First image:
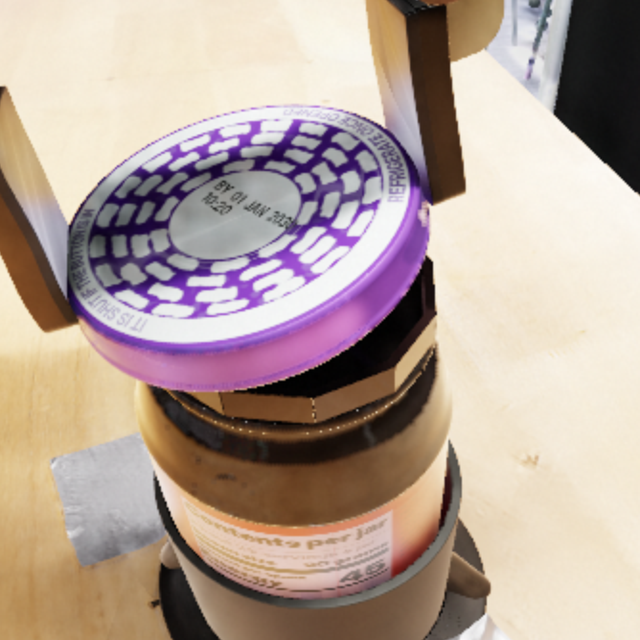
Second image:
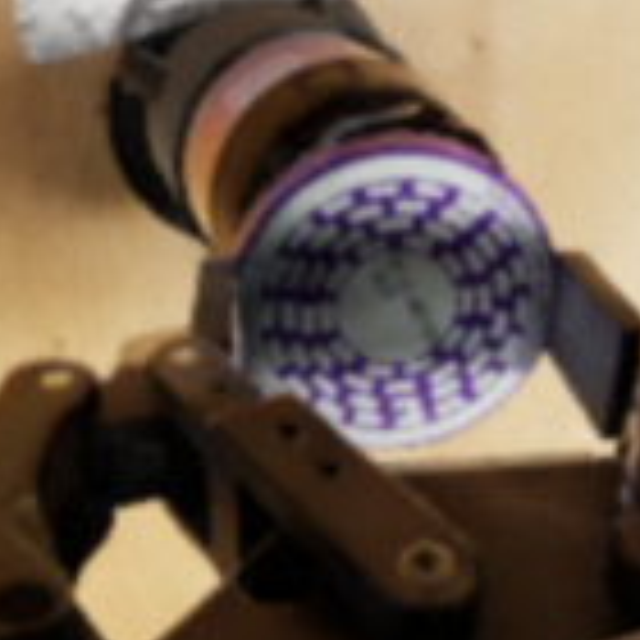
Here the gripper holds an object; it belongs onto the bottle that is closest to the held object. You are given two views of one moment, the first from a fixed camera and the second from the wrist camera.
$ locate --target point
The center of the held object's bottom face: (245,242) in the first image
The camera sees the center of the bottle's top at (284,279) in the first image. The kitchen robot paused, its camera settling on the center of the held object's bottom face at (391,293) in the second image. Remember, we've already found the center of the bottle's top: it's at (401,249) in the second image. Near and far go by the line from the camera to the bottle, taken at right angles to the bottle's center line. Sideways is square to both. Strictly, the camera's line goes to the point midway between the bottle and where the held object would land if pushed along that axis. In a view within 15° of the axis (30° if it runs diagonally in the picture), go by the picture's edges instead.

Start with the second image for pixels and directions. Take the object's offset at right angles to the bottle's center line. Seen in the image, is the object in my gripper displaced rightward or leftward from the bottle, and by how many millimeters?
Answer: Leftward, 8 mm
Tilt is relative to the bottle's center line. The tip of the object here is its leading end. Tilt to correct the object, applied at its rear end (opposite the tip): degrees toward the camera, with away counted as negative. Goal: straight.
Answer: -8.9°
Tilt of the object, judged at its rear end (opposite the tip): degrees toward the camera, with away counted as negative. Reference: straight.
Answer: 8.9°
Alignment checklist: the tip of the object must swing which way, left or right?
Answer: left
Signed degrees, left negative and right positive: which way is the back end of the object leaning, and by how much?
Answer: -8.5°
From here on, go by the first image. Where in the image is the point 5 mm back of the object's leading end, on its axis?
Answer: (237,221)
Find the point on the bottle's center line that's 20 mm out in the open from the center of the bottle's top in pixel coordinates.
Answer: (279,195)
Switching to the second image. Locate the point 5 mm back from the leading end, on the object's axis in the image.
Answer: (395,303)
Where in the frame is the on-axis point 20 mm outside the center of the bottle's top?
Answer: (439,287)
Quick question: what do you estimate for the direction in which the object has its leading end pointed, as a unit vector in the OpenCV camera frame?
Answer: [-0.02, -0.41, 0.91]
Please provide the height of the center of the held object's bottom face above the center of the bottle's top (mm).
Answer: 13
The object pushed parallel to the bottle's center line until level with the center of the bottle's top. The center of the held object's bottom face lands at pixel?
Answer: (368,267)
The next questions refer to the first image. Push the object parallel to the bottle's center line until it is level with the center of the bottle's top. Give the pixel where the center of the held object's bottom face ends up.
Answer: (251,297)
